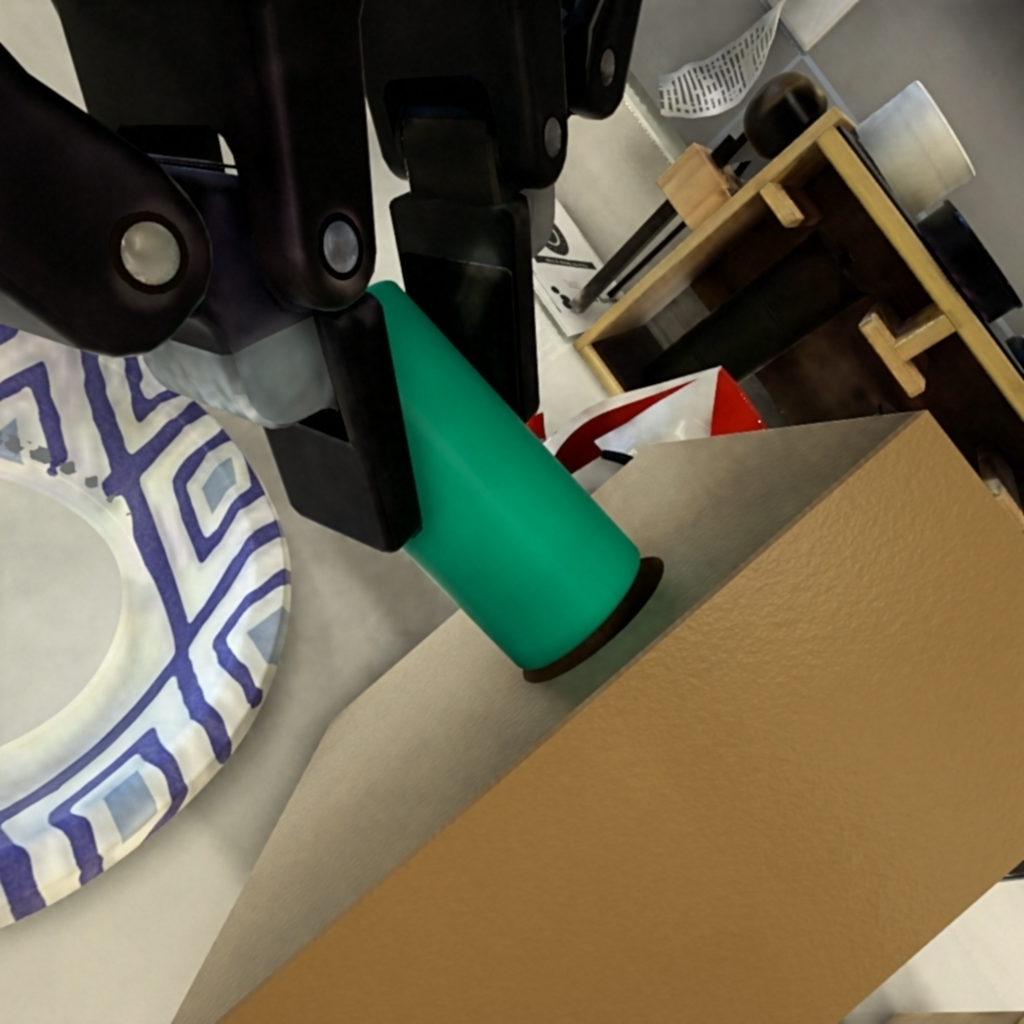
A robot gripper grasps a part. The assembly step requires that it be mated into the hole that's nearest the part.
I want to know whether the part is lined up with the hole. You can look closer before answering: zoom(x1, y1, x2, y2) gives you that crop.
zoom(370, 340, 820, 790)
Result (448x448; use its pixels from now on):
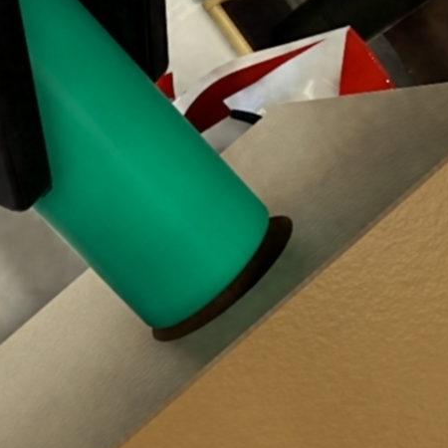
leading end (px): [206, 265]
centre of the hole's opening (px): [220, 275]
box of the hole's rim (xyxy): [152, 215, 292, 341]
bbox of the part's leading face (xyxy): [146, 206, 271, 330]
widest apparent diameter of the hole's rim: 181 px
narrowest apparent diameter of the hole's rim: 54 px
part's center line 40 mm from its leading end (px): [47, 102]
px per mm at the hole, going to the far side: 1.7
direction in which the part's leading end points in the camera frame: [0.69, 0.71, 0.15]
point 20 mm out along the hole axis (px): [145, 190]
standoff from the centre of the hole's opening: 2 mm
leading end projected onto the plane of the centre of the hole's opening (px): [215, 275]
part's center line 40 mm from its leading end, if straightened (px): [57, 93]
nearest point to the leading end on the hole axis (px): [211, 265]
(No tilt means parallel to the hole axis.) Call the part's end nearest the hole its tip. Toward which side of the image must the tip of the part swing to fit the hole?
Left
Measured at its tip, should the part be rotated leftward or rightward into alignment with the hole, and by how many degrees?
Leftward, 3°
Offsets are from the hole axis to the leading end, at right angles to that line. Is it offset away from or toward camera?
Away
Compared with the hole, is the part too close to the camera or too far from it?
Too far
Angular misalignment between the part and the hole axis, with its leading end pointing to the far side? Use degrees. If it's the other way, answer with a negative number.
3
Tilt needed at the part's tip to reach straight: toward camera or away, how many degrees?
Toward, 3°
